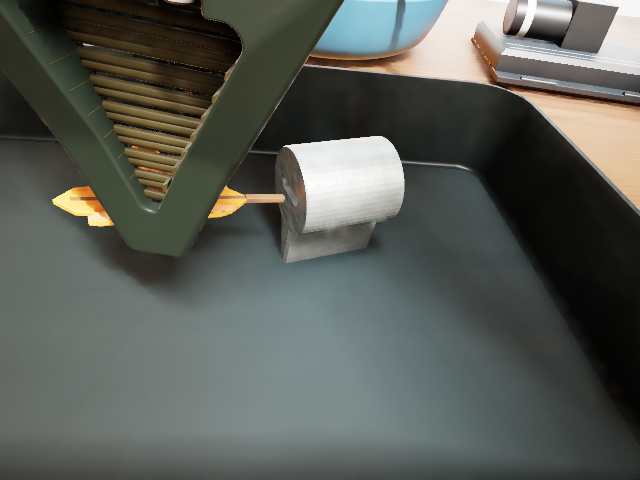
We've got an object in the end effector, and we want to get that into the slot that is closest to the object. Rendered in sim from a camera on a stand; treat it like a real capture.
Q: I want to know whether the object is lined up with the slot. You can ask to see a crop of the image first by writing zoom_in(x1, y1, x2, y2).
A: zoom_in(190, 140, 320, 270)
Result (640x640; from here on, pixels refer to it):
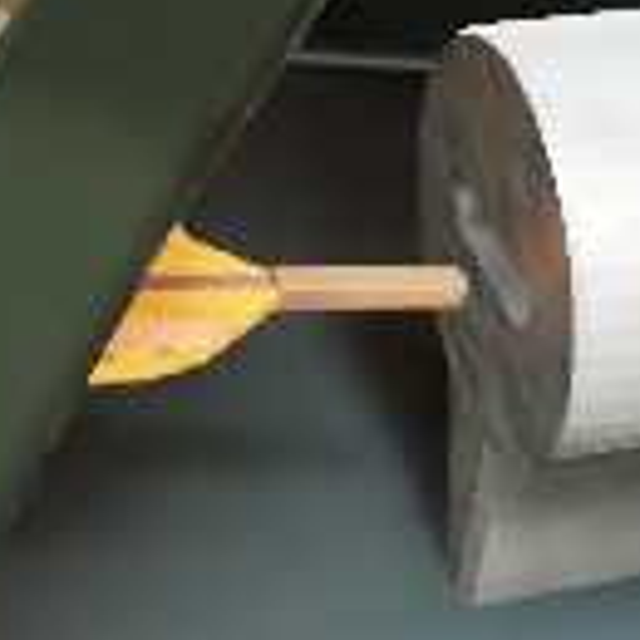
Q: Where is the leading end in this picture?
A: (461, 286)
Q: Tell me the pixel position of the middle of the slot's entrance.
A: (491, 254)
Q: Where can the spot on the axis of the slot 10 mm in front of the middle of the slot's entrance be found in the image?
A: (345, 275)
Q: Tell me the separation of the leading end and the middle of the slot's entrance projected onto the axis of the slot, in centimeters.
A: 0.29 cm
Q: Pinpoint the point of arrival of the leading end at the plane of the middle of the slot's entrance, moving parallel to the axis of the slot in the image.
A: (503, 279)
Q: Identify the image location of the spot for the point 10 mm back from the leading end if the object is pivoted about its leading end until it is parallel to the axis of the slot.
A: (312, 307)
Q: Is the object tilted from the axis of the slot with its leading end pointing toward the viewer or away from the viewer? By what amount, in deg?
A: Away, 6°
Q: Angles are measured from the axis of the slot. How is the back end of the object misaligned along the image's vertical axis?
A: Tilted up
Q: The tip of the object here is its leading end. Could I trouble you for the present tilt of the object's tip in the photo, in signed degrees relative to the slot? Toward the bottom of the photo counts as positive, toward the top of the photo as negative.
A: +7°
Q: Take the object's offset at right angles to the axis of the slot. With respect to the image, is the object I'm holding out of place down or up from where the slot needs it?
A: down
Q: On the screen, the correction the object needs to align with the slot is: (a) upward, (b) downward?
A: (a) upward
